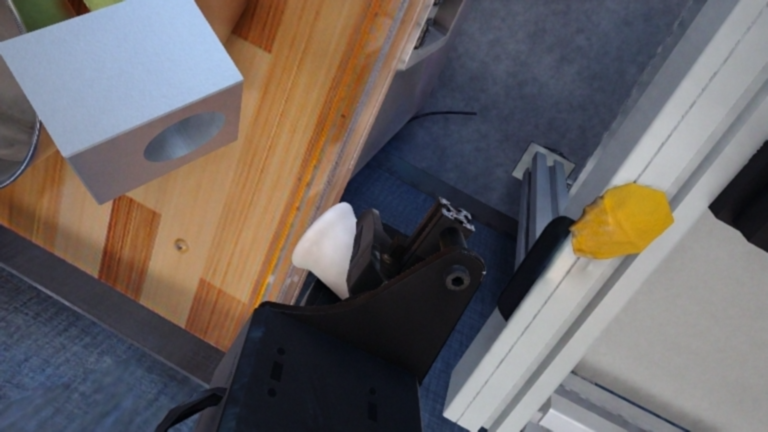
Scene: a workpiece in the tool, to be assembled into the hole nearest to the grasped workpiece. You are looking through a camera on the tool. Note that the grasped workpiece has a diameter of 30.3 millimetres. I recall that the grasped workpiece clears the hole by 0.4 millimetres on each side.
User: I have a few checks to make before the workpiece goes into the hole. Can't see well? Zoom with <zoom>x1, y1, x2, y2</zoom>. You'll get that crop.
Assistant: <zoom>130, 20, 430, 320</zoom>
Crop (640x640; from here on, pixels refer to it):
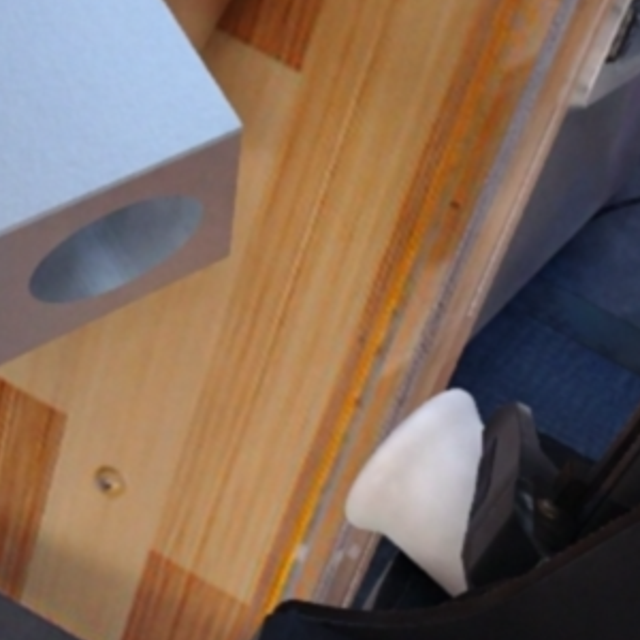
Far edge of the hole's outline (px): [140, 275]
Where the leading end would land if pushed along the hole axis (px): [244, 201]
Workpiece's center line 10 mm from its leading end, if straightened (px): [434, 500]
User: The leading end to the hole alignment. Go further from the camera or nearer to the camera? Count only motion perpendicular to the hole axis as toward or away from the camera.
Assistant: Nearer
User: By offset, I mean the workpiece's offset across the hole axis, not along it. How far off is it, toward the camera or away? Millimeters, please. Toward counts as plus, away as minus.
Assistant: -8.4 mm
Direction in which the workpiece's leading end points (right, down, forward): [-0.75, -0.64, 0.20]
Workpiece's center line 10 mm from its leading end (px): [445, 489]
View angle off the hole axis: 69°
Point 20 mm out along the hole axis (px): [181, 350]
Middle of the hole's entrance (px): [118, 250]
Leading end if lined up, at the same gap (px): [286, 519]
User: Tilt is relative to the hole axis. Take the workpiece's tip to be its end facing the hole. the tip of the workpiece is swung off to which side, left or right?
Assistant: left
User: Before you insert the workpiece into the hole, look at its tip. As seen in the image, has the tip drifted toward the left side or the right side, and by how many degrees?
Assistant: The left side, 15 degrees
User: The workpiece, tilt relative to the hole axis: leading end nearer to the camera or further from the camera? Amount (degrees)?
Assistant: Further, 11°
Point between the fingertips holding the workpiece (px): [500, 523]
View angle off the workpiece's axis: 75°
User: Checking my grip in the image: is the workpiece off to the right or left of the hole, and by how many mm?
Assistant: Right, 22.5 mm
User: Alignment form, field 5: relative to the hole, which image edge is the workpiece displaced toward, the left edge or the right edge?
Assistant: Right edge
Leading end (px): [404, 452]
